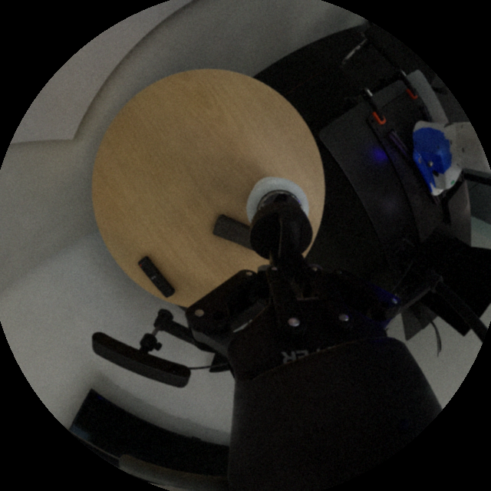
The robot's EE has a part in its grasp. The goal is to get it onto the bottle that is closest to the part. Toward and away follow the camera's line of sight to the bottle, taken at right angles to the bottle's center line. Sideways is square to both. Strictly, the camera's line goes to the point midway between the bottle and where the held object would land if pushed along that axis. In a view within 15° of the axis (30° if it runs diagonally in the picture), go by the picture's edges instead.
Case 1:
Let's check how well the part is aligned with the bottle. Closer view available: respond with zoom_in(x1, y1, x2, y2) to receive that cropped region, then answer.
zoom_in(220, 160, 350, 290)
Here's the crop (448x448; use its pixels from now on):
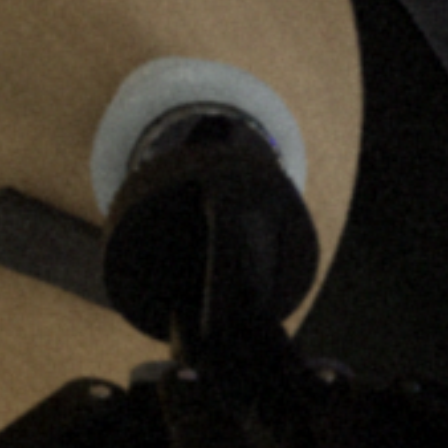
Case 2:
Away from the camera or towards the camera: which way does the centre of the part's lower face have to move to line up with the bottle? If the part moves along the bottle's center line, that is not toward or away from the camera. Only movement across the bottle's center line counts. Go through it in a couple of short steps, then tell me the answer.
Leading end at (205, 232), bottle at (210, 189)
Gap along the axis ≈ 18.5 mm
Pushed straight on, it lands at (200, 217)
Its miss has a component of 22.2 px away from the camera
Scale that way ≈ 2.68 px/mm
Offset = 22.2 / 2.68 = 8.3 mm
Answer: towards
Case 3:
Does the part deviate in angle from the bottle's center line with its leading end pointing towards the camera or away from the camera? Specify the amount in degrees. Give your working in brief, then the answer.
If it were straight, the part would be seen about 18° from end-on
It's seen about 35° from end-on
Its tail end leans 35 - 18 = 17° away from the camera, so its leading end points towards the camera
Answer: 17 degrees towards
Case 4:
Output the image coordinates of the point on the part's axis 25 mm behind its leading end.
(214, 279)
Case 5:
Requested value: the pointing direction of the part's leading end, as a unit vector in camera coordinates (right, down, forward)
[0.04, -0.64, 0.76]
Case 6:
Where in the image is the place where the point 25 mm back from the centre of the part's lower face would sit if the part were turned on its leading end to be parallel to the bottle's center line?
(213, 257)
